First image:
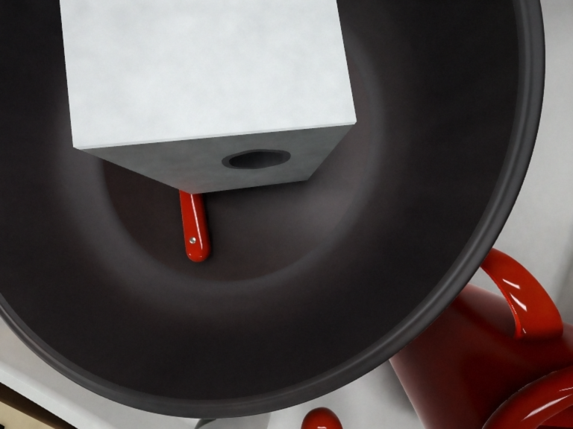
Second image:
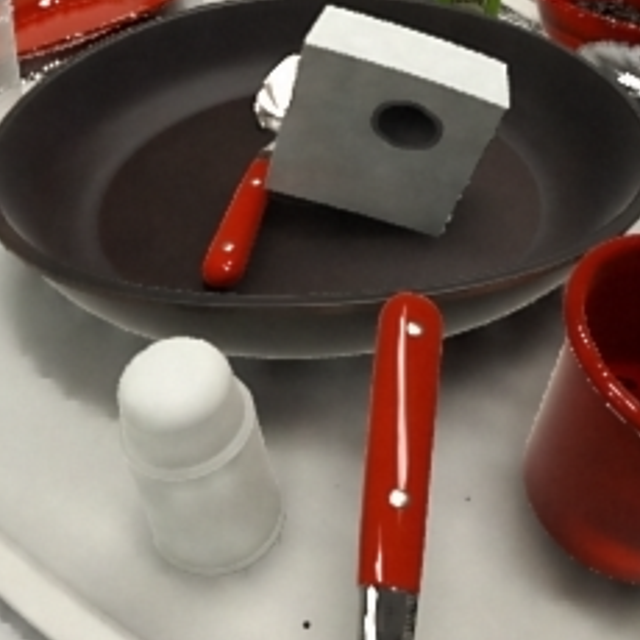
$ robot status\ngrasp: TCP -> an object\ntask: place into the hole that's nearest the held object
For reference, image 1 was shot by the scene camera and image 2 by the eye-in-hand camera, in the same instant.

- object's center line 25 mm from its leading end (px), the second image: (407, 365)
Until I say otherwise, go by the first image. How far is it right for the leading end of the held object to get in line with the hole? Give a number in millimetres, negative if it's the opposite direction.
-10.2
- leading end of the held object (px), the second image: (413, 299)
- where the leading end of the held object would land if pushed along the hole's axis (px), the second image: (433, 128)
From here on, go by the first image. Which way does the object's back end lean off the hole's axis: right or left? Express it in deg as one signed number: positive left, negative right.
0
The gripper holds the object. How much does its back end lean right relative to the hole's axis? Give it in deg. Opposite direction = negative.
0
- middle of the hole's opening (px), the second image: (407, 125)
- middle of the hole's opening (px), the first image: (257, 160)
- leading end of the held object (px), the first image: (318, 412)
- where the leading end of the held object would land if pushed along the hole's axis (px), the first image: (280, 155)
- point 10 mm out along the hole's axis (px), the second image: (404, 137)
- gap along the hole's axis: 104.9 mm
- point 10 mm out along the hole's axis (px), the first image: (260, 183)
